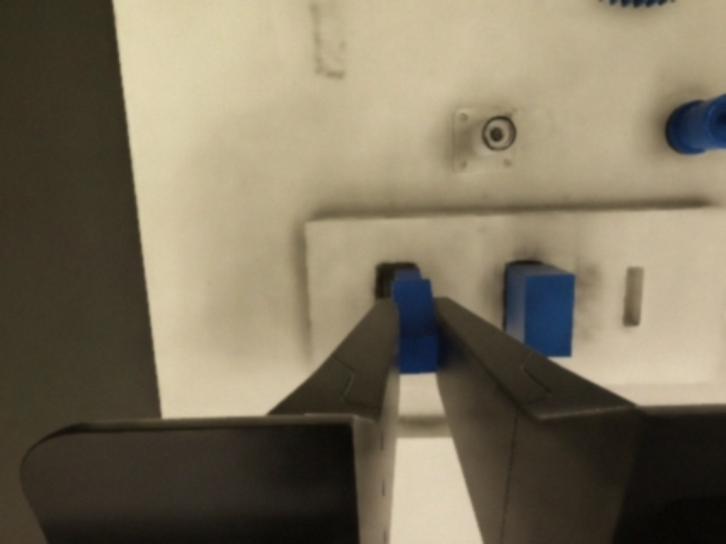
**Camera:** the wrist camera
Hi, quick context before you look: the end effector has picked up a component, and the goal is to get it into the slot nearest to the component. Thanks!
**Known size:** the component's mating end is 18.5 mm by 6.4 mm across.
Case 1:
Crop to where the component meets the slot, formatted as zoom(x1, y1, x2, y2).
zoom(310, 200, 490, 380)
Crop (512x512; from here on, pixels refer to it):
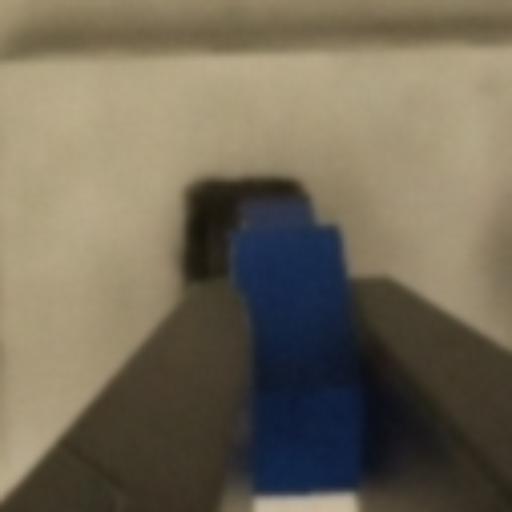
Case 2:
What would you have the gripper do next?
Tilt the component's rear end 14.0 degrees toward the top of the picture, pivoting on its leading end. Move the component 2.8 mm to the left and 2.7 mm toward the bottom of the picture. Then guide it straight in.
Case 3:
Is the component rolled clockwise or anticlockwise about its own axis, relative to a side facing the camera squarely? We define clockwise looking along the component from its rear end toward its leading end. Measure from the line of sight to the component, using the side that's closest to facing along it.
Clockwise
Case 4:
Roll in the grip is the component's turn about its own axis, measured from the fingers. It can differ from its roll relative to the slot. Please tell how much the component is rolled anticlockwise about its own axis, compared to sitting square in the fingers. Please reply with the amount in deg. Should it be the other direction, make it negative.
1.4
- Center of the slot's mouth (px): (245, 298)
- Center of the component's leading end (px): (277, 283)
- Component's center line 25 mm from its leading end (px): (303, 432)
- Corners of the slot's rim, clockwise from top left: (205, 203), (282, 201), (285, 391), (210, 393)
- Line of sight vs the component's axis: 28.0 degrees
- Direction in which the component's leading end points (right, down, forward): [0.01, -0.41, 0.91]
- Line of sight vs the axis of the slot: 14.6 degrees
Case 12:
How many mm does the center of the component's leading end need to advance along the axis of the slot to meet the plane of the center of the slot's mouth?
Hard to tell when looking along the axis: roughly 0 to 7 mm. A look from the side would settle it.
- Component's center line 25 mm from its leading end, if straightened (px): (301, 360)
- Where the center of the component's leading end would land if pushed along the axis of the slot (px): (274, 272)
